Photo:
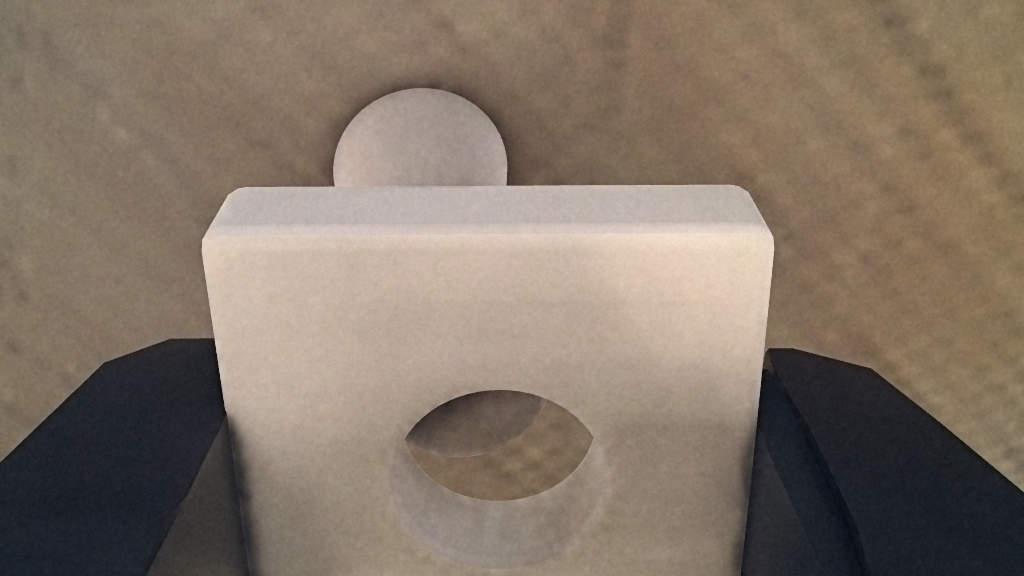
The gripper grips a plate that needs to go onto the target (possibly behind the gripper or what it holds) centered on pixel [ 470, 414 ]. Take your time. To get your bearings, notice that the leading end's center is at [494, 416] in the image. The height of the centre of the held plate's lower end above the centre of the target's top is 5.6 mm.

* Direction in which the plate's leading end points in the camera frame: [-0.01, -0.44, 0.90]
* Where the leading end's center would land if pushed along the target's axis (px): [486, 382]
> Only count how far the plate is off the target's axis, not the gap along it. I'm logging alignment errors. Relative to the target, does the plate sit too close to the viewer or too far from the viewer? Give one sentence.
It sits too close to the viewer.
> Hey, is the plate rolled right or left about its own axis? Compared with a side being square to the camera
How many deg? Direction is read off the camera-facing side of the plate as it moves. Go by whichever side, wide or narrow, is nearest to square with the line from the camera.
1 degree left
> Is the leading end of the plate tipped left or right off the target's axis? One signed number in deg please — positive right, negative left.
7
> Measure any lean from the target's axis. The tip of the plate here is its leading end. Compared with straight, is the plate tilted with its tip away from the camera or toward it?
It's tilted with its tip away from the camera.
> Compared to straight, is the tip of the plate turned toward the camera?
No
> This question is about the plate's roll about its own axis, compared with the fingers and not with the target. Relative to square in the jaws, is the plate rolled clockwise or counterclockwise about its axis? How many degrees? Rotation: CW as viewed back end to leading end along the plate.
1 degree counterclockwise
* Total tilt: 8 degrees
